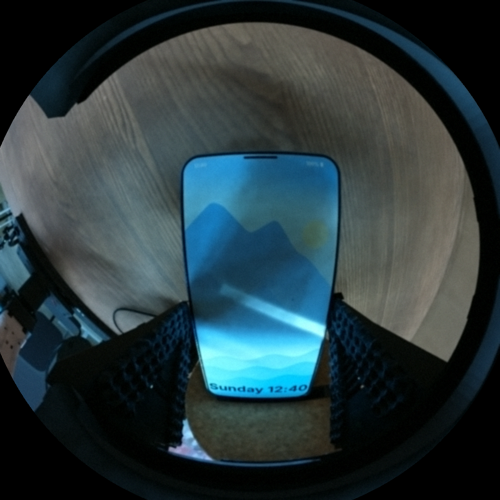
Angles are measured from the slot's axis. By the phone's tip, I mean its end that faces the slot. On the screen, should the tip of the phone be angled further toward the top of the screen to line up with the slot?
Yes

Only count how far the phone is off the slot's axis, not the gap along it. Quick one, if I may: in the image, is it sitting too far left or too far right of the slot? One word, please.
left

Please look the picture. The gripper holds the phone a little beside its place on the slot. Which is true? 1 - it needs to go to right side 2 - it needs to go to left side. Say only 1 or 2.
1
